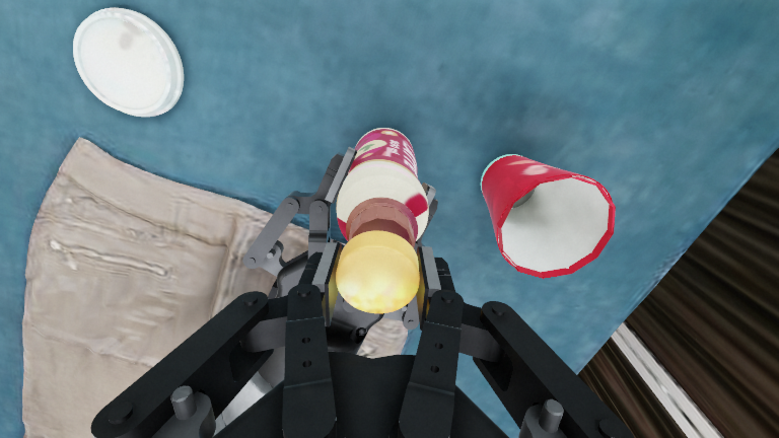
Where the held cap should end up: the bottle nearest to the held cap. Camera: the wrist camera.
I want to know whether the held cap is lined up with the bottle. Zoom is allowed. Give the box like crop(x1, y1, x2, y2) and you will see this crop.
crop(300, 180, 440, 320)
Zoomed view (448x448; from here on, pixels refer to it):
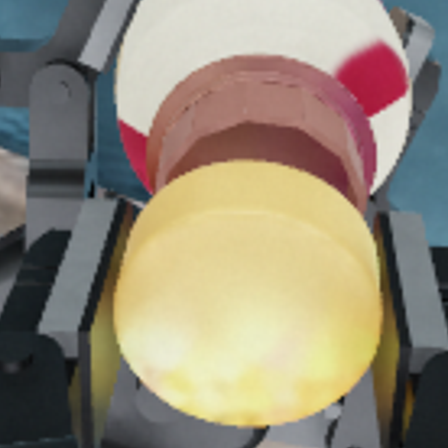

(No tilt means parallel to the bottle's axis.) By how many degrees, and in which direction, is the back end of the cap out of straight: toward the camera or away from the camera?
3°, away from the camera

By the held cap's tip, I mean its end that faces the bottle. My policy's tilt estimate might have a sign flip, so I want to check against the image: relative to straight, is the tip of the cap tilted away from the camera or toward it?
The tip is tilted toward the camera.

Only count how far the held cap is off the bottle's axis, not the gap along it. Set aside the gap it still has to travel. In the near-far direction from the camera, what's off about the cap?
It's too far from the camera.

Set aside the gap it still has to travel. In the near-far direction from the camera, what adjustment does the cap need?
Move it nearer the camera.

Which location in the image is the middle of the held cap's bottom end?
(254, 261)

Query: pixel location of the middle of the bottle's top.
(259, 211)

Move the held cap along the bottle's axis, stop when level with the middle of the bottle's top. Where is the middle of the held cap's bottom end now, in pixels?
(254, 253)

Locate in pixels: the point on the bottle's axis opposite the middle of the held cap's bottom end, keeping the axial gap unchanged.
(258, 219)
